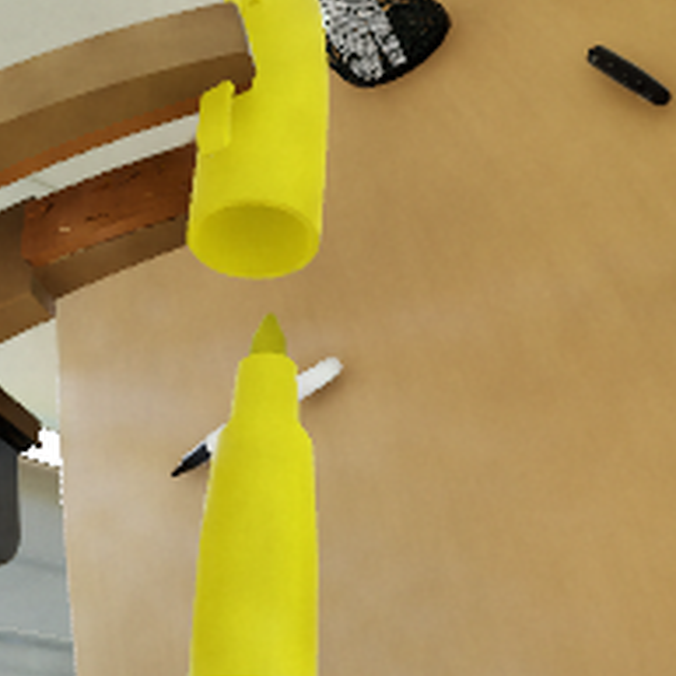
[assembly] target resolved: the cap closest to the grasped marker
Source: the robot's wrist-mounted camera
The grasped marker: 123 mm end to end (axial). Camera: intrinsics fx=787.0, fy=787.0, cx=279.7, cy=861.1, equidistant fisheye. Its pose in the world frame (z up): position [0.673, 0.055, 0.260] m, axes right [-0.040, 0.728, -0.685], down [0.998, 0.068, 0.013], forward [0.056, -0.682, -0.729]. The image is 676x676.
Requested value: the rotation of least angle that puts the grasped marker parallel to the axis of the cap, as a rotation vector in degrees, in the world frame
[0, -2, 0]
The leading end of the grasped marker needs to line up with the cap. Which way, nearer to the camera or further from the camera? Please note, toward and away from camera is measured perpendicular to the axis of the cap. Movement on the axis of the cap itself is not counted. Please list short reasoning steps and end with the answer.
Leading end at x=270, y=316, cap at x=253, y=240
Gap along the axis ≈ 12.1 mm
Pushed straight in, it lands at x=277, y=227
Its miss has a component of 15.2 px nearer to the camera
Scale that way ≈ 6.24 px/mm
Offset = 15.2 / 6.24 = 2.4 mm
Final answer: Further
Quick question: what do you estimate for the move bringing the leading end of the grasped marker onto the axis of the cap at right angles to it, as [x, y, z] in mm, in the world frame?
[0.0, -3.3, 0.0]
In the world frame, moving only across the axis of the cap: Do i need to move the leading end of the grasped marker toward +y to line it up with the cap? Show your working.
Move to the right ≈ -2.2 mm, along [0.01, 0.68, -0.73]
Move further from the camera ≈ 2.4 mm, along [0.01, -0.73, -0.68]
y: -2.2 × 0.68 + 2.4 × -0.73 = -3.2 mm
Final answer: No
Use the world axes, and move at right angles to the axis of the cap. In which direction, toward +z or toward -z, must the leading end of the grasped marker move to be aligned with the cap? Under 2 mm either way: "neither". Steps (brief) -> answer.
Move to the right ≈ -2.2 mm, along [0.01, 0.68, -0.73]
Move further from the camera ≈ 2.4 mm, along [0.01, -0.73, -0.68]
z: -2.2 × -0.73 + 2.4 × -0.68 = 0.0 mm
Final answer: neither
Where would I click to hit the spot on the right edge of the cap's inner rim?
x=311, y=245
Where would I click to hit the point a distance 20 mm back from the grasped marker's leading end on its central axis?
x=260, y=506
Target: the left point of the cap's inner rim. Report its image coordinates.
x=195, y=238
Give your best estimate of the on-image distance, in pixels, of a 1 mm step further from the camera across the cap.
6.1
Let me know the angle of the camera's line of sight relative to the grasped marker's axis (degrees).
54
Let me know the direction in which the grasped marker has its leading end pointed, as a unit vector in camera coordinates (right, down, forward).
[0.04, -1.00, -0.07]
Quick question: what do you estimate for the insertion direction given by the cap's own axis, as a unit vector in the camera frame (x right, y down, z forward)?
[0.05, -1.00, -0.04]
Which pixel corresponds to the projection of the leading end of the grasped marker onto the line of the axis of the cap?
x=244, y=329
